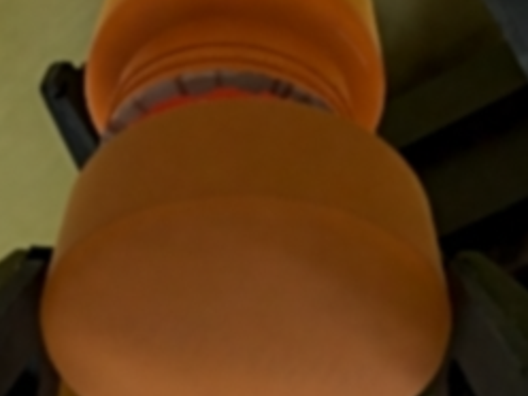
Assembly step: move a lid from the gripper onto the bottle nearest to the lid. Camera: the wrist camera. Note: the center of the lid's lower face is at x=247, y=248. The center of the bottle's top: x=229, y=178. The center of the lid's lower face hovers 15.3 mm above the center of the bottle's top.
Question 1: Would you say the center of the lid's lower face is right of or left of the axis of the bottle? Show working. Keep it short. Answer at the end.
Leading end at x=247, y=248, bottle at x=229, y=178
Gap along the axis ≈ 15.3 mm
Pushed straight on, it lands at x=250, y=170
Its miss has a component of 20.3 px right
Scale that way ≈ 6.64 px/mm
Offset = 20.3 / 6.64 = 3.1 mm
Answer: Right
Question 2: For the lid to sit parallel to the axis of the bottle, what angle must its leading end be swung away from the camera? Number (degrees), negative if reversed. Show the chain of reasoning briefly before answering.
Leading end at x=247, y=248
10 mm back along its center line: x=246, y=303
If it were straight, that would be at x=245, y=307
The difference has a component of 4.2 px towards the camera
At about 4.54 px/mm, that's 4.2 / 4.54 = 0.9 mm
Its back end leans asin(0.9 / 10) = 5° that way, so its leading end points away from the camera
Answer: -5
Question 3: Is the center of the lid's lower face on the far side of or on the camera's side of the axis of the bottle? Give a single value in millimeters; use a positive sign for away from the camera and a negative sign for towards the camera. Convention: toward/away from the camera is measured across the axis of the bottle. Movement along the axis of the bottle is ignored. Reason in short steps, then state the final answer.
Leading end at x=247, y=248, bottle at x=229, y=178
Gap along the axis ≈ 15.3 mm
Pushed straight on, it lands at x=250, y=170
Its miss has a component of 8.5 px towards the camera
Scale that way ≈ 4.7 px/mm
Offset = 8.5 / 4.7 = 1.8 mm
Answer: -1.8
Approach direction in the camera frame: [0.03, -0.57, 0.82]
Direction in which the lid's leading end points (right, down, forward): [0.02, -0.49, 0.87]
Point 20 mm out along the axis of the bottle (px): x=223, y=282
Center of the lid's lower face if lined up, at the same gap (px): x=224, y=255
